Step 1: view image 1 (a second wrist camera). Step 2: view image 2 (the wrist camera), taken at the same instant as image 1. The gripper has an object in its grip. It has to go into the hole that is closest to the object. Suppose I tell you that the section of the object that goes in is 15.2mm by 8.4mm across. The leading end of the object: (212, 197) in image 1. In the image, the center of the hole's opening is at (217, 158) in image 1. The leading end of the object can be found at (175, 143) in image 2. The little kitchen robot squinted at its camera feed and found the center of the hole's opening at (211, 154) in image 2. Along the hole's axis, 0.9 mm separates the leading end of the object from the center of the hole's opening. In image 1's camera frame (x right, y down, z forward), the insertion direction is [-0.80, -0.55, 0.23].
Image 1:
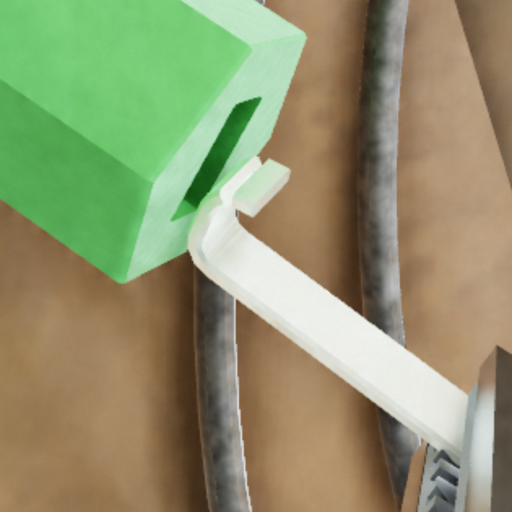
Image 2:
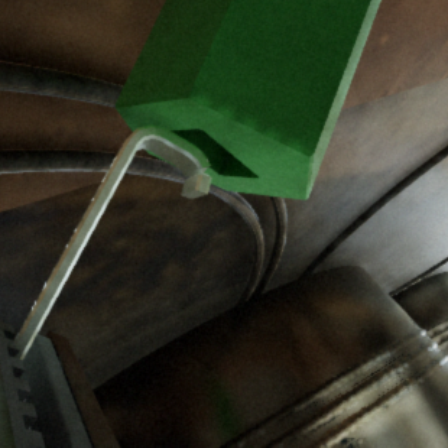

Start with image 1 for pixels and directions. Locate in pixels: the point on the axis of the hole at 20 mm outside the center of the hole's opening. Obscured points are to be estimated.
(361, 256)
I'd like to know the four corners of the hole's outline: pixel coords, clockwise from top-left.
(235, 104), (264, 94), (200, 208), (169, 223)
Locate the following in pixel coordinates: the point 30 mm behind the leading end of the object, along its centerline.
(420, 352)
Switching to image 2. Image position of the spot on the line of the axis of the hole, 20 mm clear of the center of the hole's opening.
(164, 266)
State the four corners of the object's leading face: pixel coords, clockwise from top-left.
(149, 117), (216, 156), (198, 165), (138, 131)
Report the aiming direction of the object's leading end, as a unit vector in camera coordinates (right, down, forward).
[0.46, -0.87, 0.19]
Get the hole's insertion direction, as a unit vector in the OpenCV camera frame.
[0.41, -0.89, 0.19]
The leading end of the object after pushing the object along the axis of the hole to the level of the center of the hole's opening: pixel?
(177, 138)
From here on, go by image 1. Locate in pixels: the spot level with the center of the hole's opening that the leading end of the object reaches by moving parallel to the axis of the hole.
(205, 193)
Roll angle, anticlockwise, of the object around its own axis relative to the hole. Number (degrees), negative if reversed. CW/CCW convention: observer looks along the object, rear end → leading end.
27.1
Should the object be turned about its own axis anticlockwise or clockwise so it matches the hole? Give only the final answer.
Clockwise
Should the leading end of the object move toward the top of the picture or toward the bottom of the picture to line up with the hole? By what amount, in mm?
Up, 4.1 mm
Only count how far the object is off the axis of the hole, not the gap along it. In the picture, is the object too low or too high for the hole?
It's too low in the picture.
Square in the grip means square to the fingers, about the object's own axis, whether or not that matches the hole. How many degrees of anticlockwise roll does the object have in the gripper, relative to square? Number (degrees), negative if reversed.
24.1
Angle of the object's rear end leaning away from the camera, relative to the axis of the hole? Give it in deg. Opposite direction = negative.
2.7
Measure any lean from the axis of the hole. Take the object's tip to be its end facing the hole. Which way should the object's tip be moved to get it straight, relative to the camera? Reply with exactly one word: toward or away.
away
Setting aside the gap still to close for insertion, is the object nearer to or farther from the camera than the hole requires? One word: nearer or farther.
farther
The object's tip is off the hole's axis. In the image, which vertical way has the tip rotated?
Up
